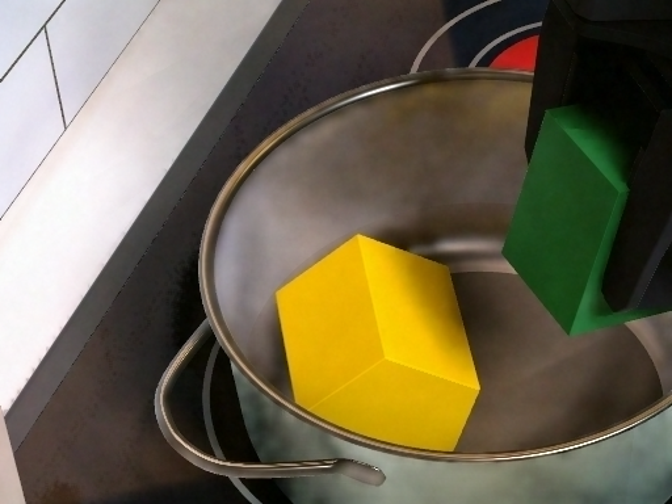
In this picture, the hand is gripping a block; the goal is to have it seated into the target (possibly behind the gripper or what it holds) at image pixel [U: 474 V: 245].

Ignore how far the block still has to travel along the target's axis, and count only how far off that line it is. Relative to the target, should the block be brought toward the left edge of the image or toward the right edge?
It should be brought toward the left edge.
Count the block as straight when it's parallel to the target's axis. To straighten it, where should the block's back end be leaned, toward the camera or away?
It should be leaned toward the camera.
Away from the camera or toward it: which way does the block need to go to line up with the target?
away
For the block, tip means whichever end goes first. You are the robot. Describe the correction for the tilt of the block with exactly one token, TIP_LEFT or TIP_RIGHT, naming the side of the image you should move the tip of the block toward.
TIP_RIGHT
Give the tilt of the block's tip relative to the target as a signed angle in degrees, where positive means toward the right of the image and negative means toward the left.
-14°
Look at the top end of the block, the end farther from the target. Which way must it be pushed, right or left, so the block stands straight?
Left
